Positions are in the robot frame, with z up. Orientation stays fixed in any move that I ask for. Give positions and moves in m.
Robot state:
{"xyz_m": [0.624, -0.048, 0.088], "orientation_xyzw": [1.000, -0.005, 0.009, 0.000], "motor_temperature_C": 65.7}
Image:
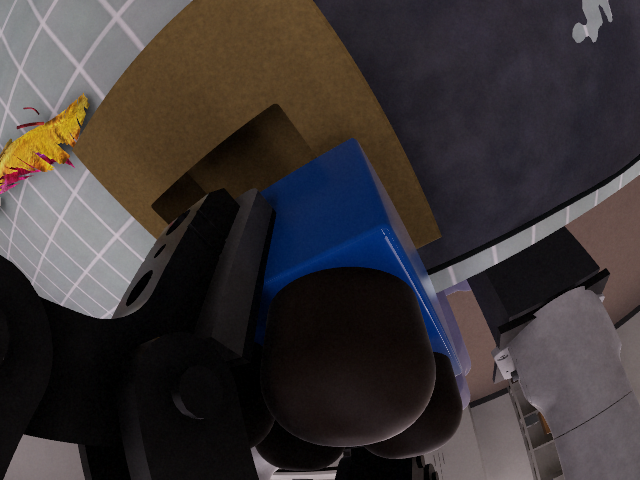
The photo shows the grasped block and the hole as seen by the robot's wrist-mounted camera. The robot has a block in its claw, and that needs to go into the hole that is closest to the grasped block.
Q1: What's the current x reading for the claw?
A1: 0.624 m

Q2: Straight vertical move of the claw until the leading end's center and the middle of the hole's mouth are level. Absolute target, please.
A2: [0.624, -0.048, 0.070]
